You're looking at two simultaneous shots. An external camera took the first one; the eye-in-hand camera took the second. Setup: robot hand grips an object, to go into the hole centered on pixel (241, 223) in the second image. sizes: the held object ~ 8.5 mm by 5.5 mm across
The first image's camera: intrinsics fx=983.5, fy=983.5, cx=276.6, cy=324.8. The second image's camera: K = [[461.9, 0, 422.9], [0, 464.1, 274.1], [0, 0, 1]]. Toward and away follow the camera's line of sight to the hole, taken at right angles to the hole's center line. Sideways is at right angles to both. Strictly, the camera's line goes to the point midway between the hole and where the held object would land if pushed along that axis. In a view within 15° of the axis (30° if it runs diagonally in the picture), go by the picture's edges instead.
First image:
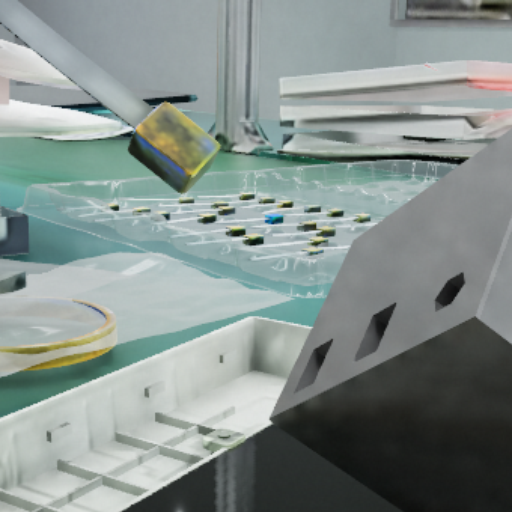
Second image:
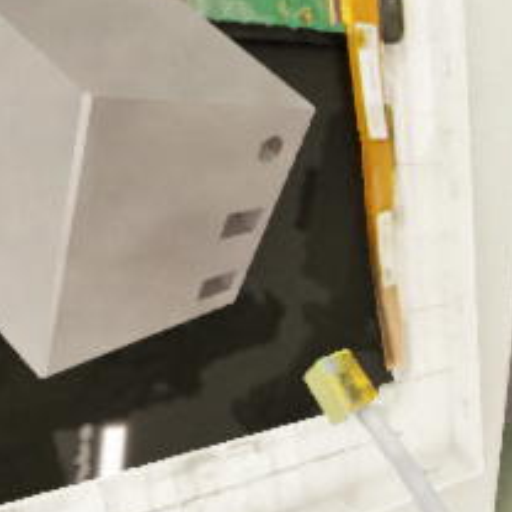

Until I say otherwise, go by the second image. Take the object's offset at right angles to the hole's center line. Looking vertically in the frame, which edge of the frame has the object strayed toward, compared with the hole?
The bottom edge
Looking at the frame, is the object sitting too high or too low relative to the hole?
Too low
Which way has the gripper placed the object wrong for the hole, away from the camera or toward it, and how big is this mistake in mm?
Toward the camera, 3.5 mm.
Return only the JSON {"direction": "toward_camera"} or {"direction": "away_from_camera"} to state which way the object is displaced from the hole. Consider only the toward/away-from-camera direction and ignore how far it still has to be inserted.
{"direction": "toward_camera"}
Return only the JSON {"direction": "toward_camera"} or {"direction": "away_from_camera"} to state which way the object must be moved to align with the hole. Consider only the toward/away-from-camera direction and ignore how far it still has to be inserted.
{"direction": "away_from_camera"}
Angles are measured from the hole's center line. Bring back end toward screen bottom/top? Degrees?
Toward screen top, 14°
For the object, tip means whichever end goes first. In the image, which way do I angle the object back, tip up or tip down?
Tip down
